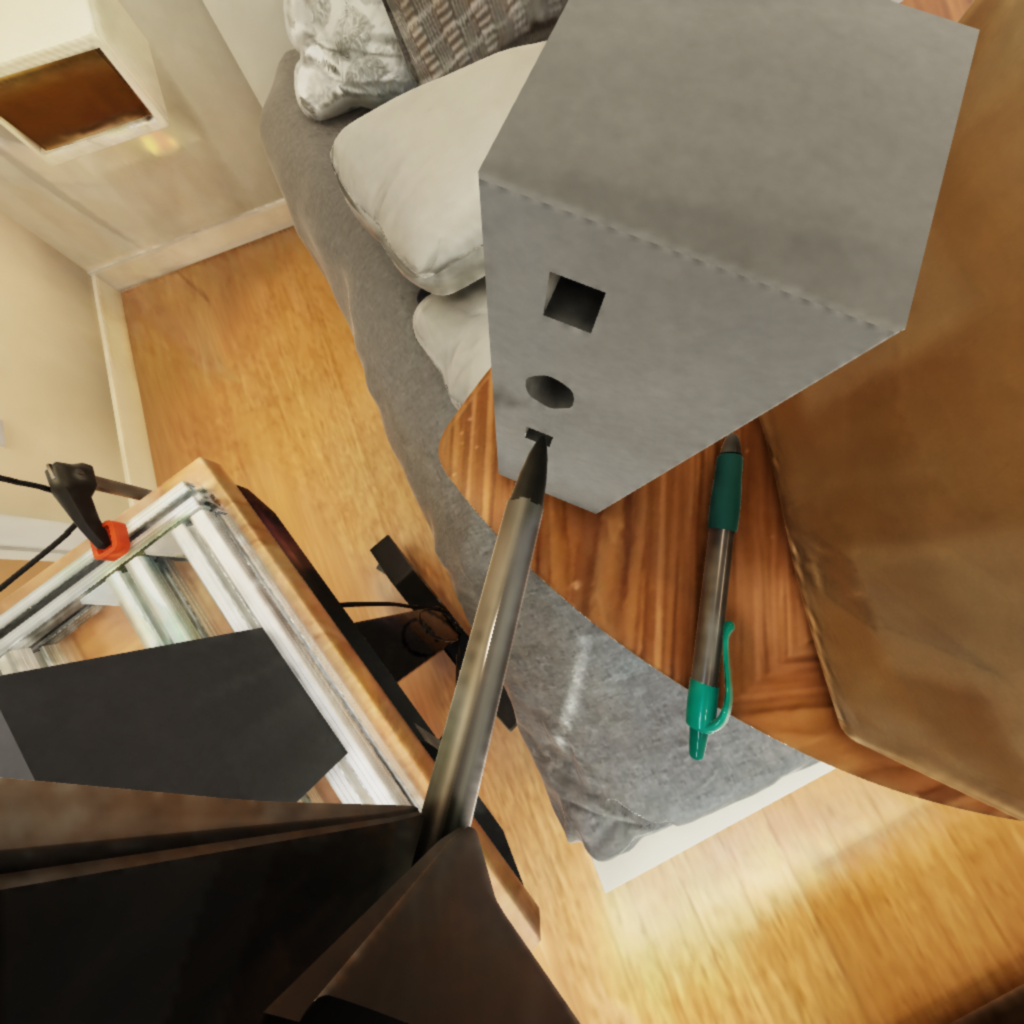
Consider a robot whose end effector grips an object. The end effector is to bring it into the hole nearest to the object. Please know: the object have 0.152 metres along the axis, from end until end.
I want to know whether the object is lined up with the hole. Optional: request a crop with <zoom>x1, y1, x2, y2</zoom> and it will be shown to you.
<zoom>430, 280, 690, 540</zoom>
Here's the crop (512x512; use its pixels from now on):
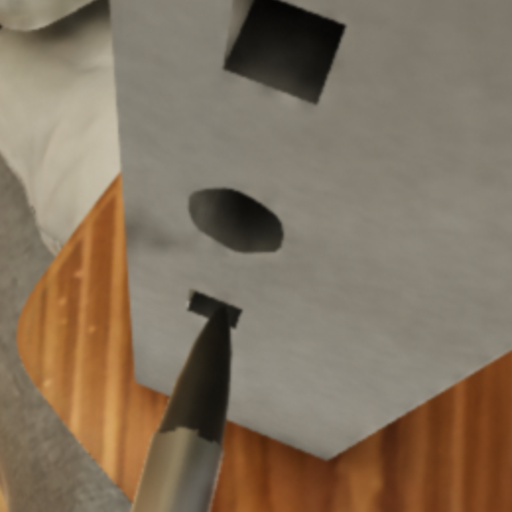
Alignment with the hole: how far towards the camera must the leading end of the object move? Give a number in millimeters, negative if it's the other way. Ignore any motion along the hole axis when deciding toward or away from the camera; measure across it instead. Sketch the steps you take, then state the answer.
Leading end at (222, 310), hole at (235, 223)
Gap along the axis ≈ 6.7 mm
Pushed straight in, it lands at (242, 262)
Its miss has a component of 33.5 px away from the camera
Scale that way ≈ 4.11 px/mm
Offset = 33.5 / 4.11 = 8.2 mm
So: 8.2
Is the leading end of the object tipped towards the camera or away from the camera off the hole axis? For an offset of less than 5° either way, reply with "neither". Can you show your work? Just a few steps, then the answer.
If it were straight, the object would be seen about 68° from end-on
It's seen about 55° from end-on
Its back end leans 68 - 55 = 13° towards the camera, so its leading end points away from the camera
So: Away
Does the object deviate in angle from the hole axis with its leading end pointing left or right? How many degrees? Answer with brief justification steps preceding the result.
Leading end at (222, 310)
20 mm back along its center line: (184, 457)
If it were straight, that would be at (159, 459)
The difference has a component of 21.3 px right
At about 8.71 px/mm, that's 21.3 / 8.71 = 2.4 mm
Its back end leans asin(2.4 / 20) = 7° that way, so its leading end points left
So: Left, 7°
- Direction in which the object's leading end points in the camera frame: [0.24, -0.90, 0.37]
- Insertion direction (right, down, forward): [0.38, -0.91, 0.16]
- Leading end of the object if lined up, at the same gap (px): (212, 275)
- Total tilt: 15°
